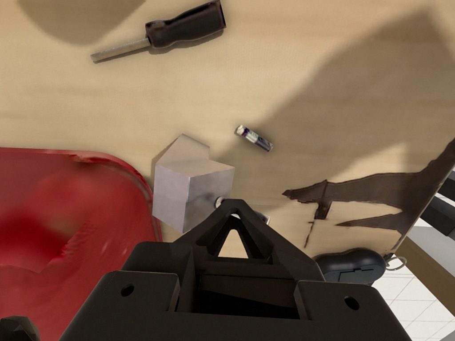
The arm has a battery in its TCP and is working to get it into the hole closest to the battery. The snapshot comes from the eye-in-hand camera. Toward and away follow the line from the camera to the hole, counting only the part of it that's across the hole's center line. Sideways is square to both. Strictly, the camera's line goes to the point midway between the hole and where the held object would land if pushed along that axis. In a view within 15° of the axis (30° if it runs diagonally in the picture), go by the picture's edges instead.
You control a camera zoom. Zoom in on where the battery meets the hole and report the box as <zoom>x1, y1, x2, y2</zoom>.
<zoom>170, 140, 270, 240</zoom>
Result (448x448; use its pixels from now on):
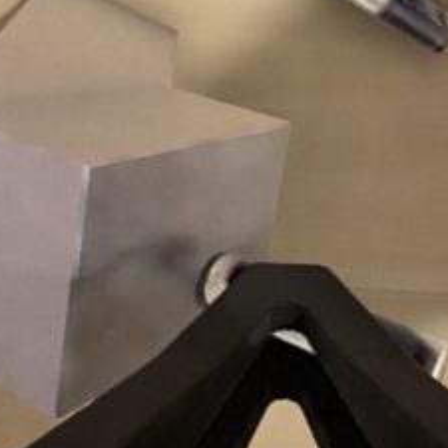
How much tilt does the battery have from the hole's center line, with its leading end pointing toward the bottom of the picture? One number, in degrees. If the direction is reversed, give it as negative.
0
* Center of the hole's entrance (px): (213,280)
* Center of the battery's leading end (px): (215,277)
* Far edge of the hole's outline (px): (226,286)
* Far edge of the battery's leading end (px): (227,282)
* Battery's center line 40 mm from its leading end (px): (414,363)
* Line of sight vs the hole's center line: 61 deg
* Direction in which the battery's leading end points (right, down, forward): [-0.83, -0.26, 0.49]
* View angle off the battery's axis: 62 deg
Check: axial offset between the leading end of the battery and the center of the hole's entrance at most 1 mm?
Yes
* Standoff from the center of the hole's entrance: 0.3 mm
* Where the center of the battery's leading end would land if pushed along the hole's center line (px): (214,276)
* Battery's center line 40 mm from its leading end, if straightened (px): (414,363)
